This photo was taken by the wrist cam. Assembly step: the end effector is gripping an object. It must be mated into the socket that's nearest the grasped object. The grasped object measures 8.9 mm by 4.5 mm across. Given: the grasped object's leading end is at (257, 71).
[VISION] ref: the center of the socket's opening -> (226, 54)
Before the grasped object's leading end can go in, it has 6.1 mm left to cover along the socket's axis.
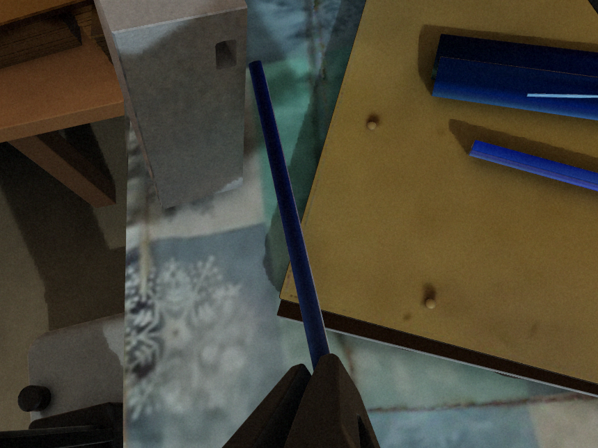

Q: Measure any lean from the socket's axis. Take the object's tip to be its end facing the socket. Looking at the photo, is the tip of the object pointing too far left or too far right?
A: It's pointing too far right.
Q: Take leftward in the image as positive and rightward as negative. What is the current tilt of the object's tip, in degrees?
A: -9°
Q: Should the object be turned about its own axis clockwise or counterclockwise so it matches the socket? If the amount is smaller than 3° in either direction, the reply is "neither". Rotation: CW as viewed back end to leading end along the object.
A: Clockwise
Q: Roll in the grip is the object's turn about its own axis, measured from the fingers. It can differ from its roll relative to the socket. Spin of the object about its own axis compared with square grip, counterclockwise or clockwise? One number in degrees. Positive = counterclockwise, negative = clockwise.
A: -15
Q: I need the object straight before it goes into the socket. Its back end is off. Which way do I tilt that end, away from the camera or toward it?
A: Away from the camera.
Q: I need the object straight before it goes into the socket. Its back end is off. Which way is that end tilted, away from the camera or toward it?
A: Toward the camera.
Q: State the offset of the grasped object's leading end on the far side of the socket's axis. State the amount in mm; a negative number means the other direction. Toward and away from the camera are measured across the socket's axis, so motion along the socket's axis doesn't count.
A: 6.6
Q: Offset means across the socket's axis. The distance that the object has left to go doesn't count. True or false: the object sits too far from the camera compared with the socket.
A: True
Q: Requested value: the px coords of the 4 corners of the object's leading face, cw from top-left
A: (247, 62), (260, 58), (266, 80), (254, 83)
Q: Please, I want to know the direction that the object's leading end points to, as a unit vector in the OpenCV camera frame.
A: [-0.19, -0.86, 0.47]
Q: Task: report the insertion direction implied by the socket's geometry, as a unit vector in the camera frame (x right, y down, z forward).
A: [-0.38, -0.87, 0.31]
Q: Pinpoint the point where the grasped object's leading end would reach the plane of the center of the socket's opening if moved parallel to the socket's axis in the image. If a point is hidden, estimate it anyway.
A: (251, 58)
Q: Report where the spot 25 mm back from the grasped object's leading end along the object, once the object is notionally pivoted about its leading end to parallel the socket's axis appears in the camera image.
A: (285, 129)
